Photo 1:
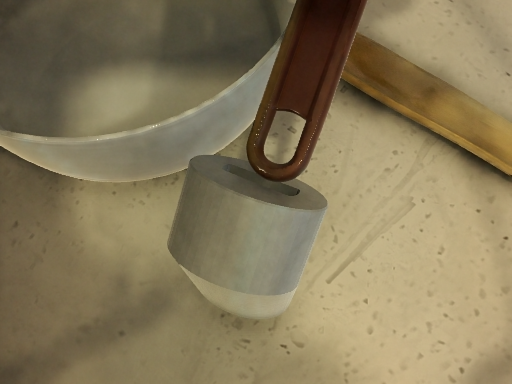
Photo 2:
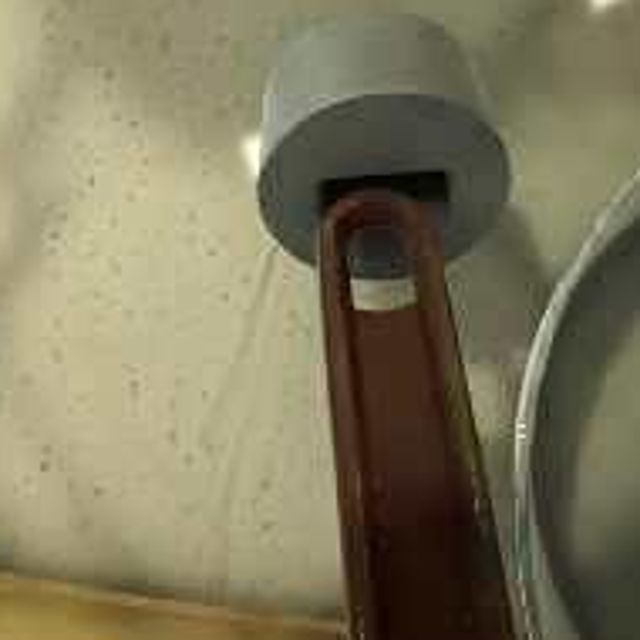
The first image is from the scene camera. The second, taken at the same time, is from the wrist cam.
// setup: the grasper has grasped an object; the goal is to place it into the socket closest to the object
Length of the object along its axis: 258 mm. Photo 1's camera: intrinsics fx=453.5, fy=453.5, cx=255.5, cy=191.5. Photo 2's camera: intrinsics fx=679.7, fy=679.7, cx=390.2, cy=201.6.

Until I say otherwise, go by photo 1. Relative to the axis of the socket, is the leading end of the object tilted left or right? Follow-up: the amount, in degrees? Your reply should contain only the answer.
left, 2°

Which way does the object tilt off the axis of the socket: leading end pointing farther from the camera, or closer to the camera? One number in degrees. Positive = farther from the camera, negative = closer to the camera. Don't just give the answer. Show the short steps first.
If it were straight, the object would be seen about 77° from end-on
It's seen about 90° from end-on
Its rear end leans 90 - 77 = 13° farther from the camera, so its leading end points closer to the camera
Final answer: -13

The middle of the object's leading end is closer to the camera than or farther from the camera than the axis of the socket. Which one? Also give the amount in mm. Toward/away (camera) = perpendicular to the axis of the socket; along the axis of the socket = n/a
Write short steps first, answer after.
Photo 1: leading end at (267, 180), socket at (260, 179)
Photo 2: leading end at (369, 194), socket at (386, 198)
Let g be the gap along the axis, d the offset away from photo 1's camera, and s the offset to the right in photo 1
s ≈ 2.3 mm
In photo 1 it looks 0.6 mm out along the axis: 0.97 g + 0.23 d = 0.6
In photo 2 it looks -1.1 mm out along the axis: 0.67 g + 0.73 d + 0.13 s = -1.1
Solving: g = 1.4 mm, d = -3.2 mm
Final answer: closer, 3.2 mm

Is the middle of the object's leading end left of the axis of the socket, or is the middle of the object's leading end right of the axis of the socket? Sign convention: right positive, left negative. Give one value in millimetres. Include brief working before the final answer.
Leading end at (267, 180), socket at (260, 179)
Gap along the axis ≈ 1.4 mm
Pushed straight in, it lands at (266, 184)
Its miss has a component of 7.3 px right
Scale that way ≈ 3.16 px/mm
Offset = 7.3 / 3.16 = 2.3 mm
Final answer: 2.3
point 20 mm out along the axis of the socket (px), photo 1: (279, 119)
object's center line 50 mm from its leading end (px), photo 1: (323, 28)
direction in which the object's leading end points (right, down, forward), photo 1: [-0.34, 0.94, 0.02]
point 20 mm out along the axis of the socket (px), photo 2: (396, 281)
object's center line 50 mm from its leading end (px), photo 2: (408, 493)
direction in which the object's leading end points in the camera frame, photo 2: [-0.12, -0.83, 0.55]
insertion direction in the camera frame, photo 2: [-0.09, -0.67, 0.74]
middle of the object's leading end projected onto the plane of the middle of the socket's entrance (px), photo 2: (368, 189)
